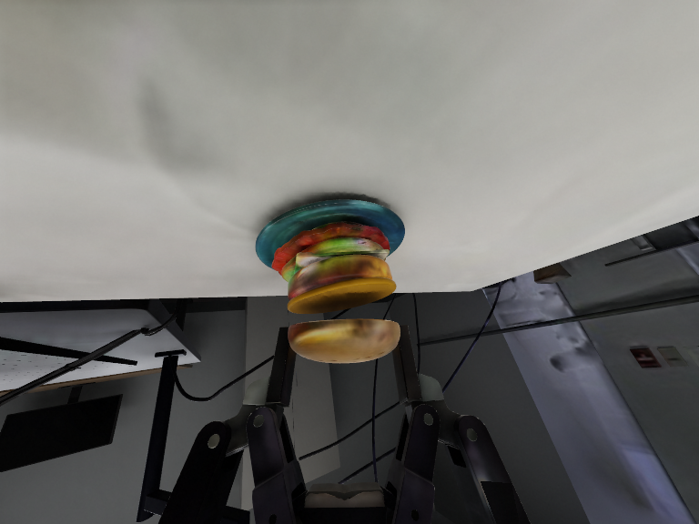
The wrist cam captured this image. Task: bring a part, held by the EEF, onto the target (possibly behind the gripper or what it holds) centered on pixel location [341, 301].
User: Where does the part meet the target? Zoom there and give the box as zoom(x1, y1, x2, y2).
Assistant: zoom(230, 220, 450, 440)
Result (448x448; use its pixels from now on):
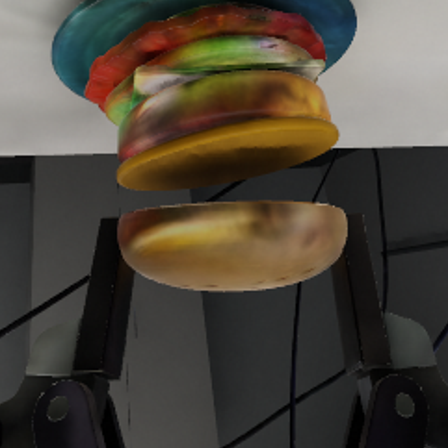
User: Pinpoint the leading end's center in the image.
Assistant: (233, 212)
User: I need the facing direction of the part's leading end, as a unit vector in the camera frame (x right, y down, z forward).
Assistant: [-0.03, -0.93, 0.37]
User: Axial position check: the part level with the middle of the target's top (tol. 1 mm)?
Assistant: No
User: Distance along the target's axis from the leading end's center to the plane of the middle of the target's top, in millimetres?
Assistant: 14 mm
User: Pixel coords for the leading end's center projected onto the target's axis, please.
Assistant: (234, 211)
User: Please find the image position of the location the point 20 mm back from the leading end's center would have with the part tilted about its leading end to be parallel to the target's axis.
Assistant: (244, 282)
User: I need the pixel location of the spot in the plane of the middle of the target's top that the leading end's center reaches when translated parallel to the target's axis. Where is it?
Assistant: (227, 169)
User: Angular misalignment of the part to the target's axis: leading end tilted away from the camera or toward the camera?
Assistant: Toward
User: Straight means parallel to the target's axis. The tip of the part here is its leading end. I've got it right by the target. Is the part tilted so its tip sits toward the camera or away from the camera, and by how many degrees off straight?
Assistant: Tip toward the camera, 1.6°
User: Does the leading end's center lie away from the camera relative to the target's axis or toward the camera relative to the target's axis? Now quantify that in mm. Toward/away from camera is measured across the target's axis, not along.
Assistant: Hard to tell from this view: probably between 5 mm toward and 7 mm away. A closer look or another angle would help.
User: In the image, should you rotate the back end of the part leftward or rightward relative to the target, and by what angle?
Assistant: Rightward, 7.8°
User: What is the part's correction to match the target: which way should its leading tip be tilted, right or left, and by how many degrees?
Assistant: Left, 7.8 degrees
